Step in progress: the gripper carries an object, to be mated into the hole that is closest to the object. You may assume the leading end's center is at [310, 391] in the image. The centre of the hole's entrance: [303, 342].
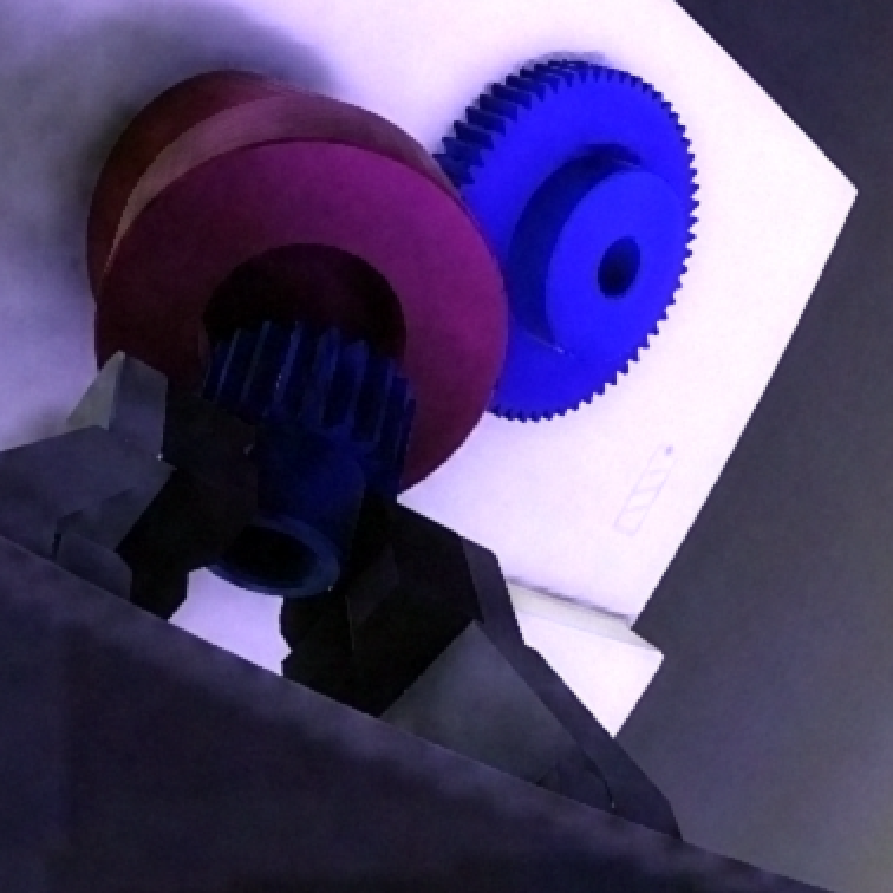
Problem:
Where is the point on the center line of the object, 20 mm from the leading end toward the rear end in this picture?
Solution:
[264, 553]
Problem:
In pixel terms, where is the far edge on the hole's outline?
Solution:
[315, 434]
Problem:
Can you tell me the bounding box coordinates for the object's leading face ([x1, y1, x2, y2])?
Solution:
[207, 320, 415, 455]
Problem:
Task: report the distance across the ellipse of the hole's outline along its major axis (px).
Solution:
209 px
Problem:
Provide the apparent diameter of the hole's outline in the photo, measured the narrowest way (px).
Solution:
191 px
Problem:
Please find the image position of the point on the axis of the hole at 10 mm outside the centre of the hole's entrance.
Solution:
[307, 378]
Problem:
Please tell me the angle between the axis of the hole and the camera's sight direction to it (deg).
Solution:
23°
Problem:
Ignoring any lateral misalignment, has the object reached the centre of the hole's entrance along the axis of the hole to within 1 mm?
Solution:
no
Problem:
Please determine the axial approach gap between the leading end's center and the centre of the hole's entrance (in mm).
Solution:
13.1 mm
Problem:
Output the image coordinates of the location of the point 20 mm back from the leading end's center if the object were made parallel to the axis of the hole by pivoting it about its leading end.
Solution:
[322, 484]
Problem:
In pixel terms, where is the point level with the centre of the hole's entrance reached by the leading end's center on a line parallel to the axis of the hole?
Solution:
[304, 343]
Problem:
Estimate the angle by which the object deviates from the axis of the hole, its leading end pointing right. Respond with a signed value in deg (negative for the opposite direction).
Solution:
18
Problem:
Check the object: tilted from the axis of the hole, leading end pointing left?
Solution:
no
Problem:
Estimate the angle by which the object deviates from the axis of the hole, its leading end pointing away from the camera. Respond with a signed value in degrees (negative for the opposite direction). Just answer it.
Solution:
-26
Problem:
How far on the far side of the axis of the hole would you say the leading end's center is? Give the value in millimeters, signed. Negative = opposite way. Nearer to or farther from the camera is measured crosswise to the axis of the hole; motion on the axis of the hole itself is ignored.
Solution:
0.2
